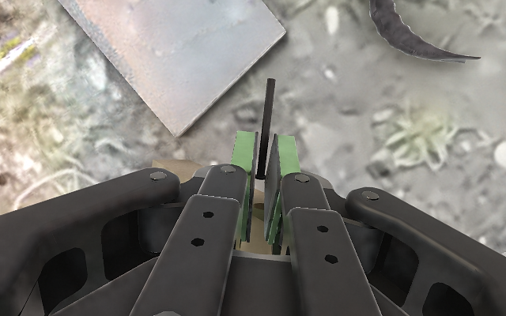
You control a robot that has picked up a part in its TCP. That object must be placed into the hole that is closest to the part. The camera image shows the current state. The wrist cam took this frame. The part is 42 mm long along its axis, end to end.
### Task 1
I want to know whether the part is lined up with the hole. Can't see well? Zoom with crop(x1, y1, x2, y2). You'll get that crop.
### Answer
crop(200, 80, 350, 230)
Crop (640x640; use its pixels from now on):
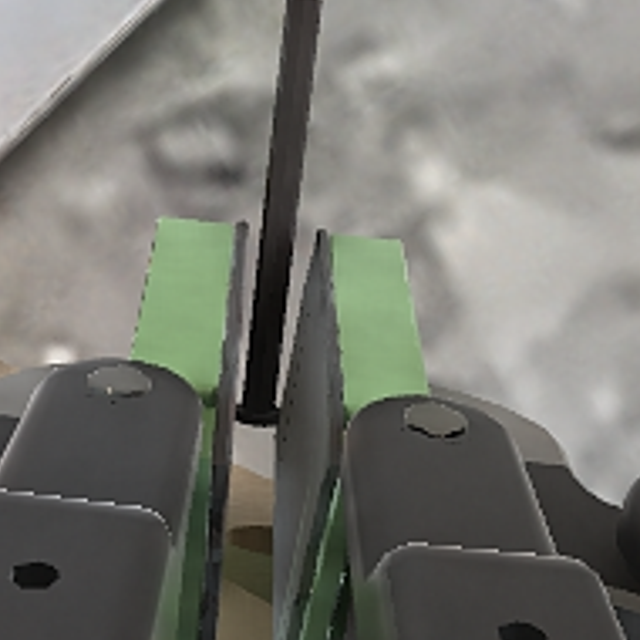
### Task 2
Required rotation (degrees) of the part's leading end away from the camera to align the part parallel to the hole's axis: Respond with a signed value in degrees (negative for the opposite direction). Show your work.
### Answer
If it were straight, the part would be seen about 79° from end-on
It's seen about 74° from end-on
Its tail end leans 79 - 74 = 5° towards the camera, so its leading end points away from the camera
=> -5
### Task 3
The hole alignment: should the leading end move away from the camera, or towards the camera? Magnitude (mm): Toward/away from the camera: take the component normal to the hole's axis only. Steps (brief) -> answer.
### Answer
Leading end at [256, 420], hole at [274, 540]
Gap along the axis ≈ 12.3 mm
Pushed straight in, it lands at [243, 537]
Its miss has a component of 0.8 px towards the camera
Scale that way ≈ 2.7 px/mm
Offset = 0.8 / 2.7 = 0.3 mm
=> 0.3 mm away
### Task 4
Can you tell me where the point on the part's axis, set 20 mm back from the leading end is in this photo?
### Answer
[278, 224]
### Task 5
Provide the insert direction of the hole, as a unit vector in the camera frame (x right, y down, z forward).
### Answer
[-0.11, 0.99, 0.13]
